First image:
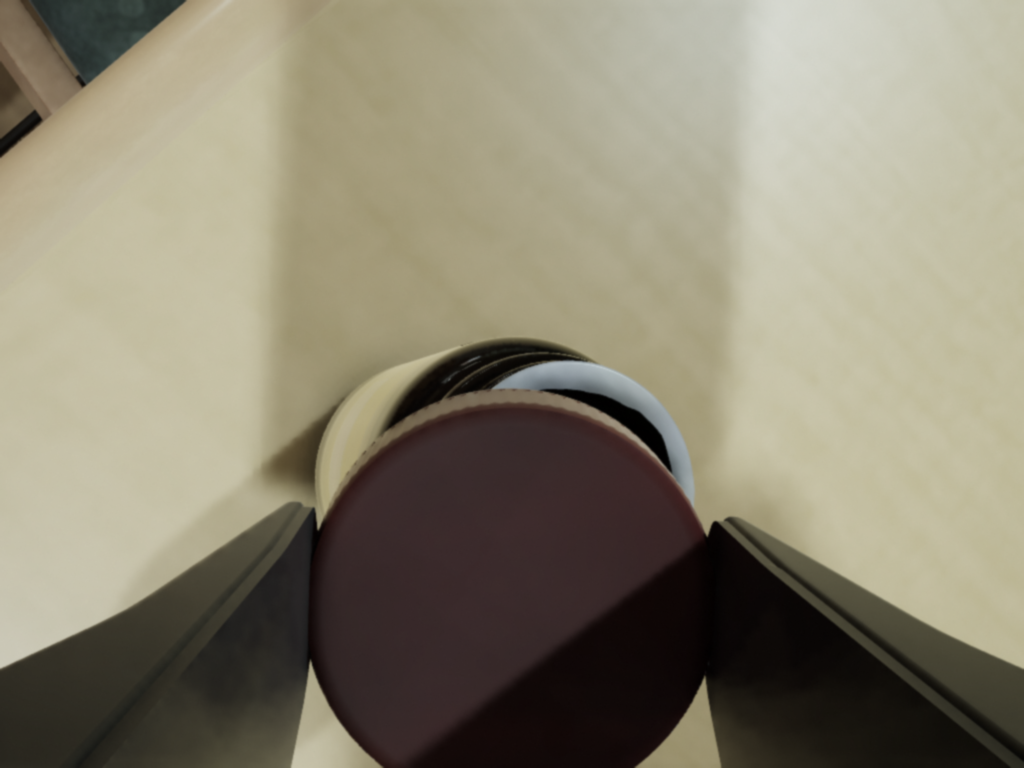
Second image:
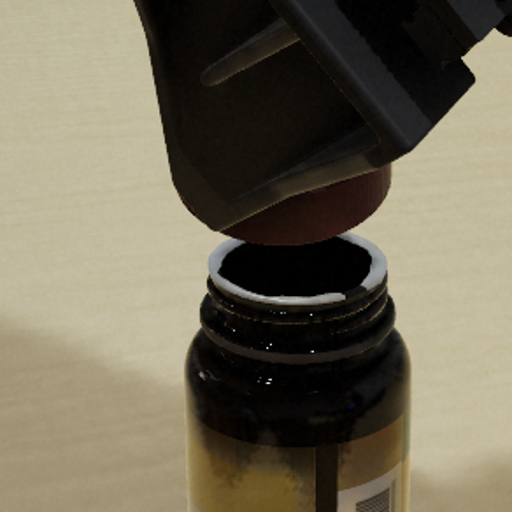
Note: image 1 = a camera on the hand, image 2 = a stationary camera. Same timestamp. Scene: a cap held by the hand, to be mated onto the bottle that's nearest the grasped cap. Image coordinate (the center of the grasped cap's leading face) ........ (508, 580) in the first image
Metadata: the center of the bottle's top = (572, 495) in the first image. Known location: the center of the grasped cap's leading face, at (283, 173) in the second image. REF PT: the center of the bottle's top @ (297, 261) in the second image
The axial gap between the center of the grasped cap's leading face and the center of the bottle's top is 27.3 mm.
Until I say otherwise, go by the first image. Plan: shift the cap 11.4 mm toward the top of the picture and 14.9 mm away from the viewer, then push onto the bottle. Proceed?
Not yet. Tilt the cap's rear end 12 deg toward the top of the picture and 12 deg away from the viewer, pivoting on its leading end. Then make that move, and push it straight on.

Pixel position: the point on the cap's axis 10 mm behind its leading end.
(512, 607)

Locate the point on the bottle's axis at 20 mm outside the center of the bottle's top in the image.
(631, 503)

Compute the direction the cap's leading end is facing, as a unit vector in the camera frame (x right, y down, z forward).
[-0.04, -0.09, 0.99]

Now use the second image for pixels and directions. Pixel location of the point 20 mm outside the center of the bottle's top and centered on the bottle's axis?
(297, 169)

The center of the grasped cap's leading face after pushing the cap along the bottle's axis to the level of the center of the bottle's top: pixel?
(284, 303)

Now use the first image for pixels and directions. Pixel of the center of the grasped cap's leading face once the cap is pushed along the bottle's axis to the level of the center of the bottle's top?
(446, 554)

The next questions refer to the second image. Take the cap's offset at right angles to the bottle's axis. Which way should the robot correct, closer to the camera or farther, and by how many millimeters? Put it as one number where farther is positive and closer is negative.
+18.6 mm
